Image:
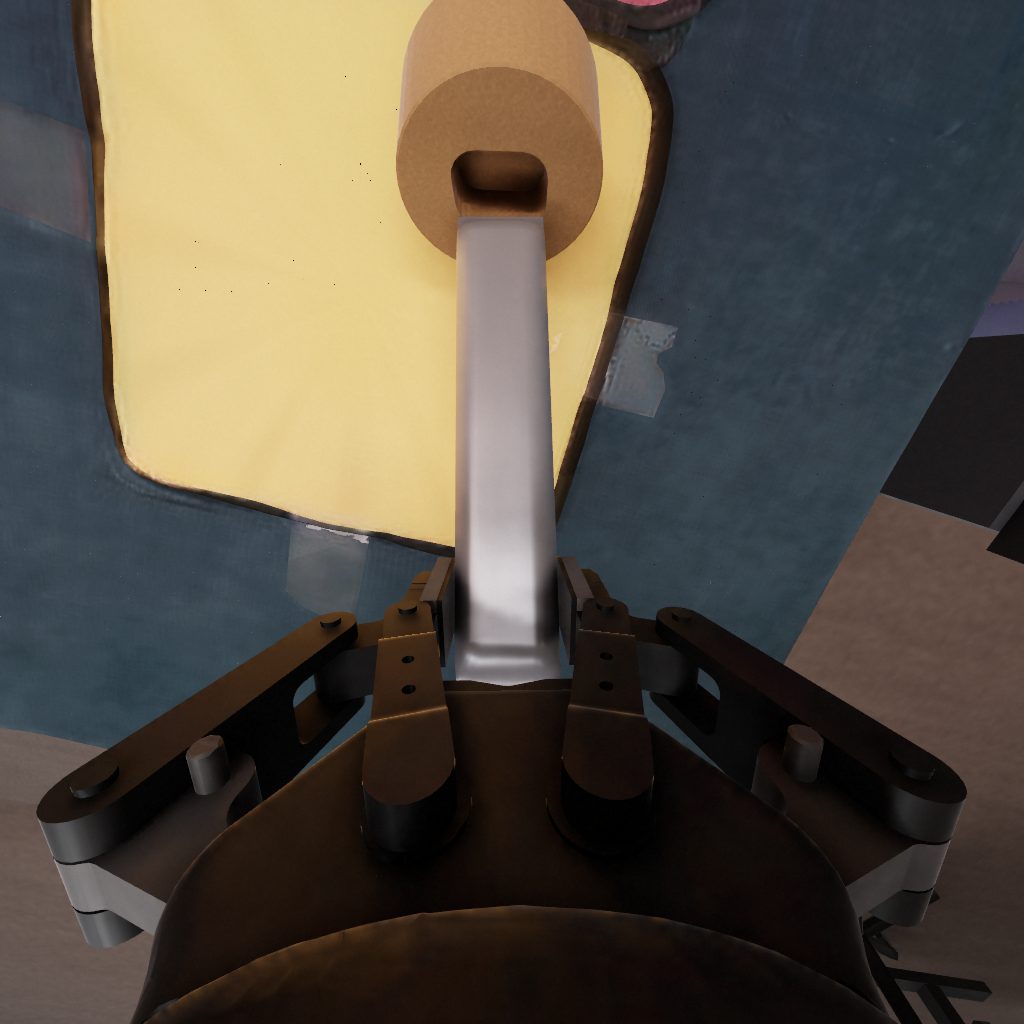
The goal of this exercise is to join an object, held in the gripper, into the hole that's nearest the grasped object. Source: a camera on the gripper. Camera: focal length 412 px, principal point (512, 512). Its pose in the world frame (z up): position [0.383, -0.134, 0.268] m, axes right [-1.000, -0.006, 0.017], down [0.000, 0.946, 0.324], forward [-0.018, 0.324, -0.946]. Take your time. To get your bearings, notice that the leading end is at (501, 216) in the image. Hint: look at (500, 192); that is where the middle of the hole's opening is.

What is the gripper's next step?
Tilt the object's back end 3° towards the camera, pivoting on its leading end. Shift the object 10.2 mm towards the camera. Then slide it straight in.
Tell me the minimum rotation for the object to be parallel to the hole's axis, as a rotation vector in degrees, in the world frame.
[3, 0, -1]
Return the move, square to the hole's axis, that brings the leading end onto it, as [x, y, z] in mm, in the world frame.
[0.2, -5.3, 8.7]
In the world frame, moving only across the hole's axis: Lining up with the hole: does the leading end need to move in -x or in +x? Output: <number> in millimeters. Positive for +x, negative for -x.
0.2
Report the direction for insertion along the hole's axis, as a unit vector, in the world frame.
[0.00, -0.85, -0.52]
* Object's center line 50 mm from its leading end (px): (502, 323)
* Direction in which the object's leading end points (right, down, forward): [-0.02, -0.99, 0.16]
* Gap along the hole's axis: 0.4 mm
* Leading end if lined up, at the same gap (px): (500, 193)
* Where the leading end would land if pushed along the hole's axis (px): (501, 215)
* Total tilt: 3°
